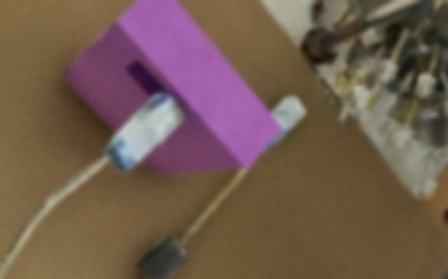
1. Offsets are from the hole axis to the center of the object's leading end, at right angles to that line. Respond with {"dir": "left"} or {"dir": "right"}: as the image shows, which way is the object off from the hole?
{"dir": "right"}
